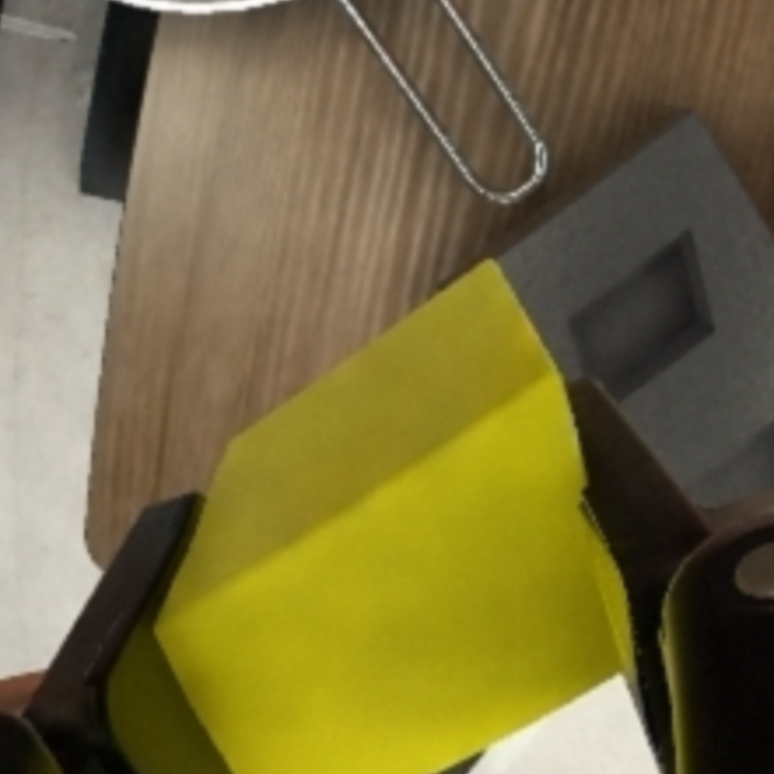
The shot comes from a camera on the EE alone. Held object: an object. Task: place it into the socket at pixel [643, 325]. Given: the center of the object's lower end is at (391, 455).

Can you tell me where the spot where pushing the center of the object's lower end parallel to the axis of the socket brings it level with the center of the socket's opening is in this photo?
(391, 274)

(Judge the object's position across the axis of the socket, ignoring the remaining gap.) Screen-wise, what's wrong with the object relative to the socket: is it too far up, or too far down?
It's too far up on the screen.

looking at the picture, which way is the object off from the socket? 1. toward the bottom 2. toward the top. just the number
2

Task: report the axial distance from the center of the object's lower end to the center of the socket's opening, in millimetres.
115.1 mm

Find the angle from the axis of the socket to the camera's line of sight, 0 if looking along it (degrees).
22°
